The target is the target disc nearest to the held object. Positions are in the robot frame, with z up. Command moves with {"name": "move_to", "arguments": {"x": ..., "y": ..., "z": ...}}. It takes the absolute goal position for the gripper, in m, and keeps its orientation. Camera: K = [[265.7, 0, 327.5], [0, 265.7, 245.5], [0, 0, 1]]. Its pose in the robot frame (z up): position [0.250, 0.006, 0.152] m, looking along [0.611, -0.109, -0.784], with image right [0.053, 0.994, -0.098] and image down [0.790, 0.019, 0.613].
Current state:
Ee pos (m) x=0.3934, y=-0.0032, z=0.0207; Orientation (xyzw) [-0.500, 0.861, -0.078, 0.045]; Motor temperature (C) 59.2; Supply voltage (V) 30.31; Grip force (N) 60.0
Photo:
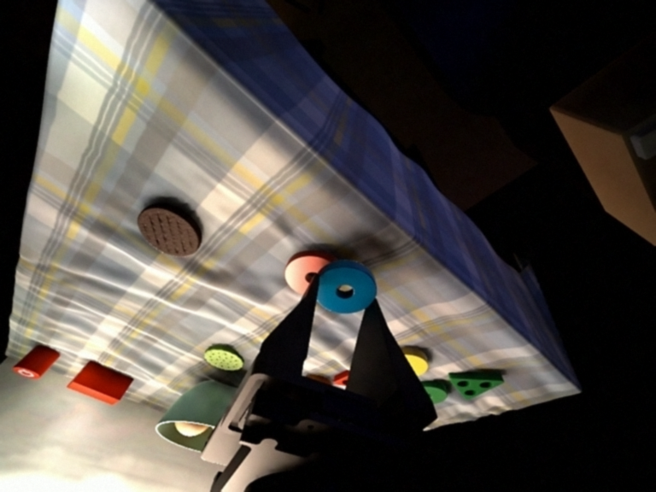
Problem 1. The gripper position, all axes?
x=0.3934, y=-0.0032, z=0.0207
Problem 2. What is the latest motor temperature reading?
59.2 C
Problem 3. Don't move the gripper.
{"name": "move_to", "arguments": {"x": 0.3934, "y": -0.0032, "z": 0.0207}}
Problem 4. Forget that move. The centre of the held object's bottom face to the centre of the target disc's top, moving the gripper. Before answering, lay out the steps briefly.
Now at x=0.3934, y=-0.0032, z=0.0207
Move by x=0.0012, y=-0.0242, z=-0.0062
x: 0.3934 + 0.0012 = 0.3946
y: -0.0032 - 0.0242 = -0.0274
z: 0.0207 - 0.0062 = 0.0145
Answer: {"name": "move_to", "arguments": {"x": 0.3946, "y": -0.0274, "z": 0.0145}}
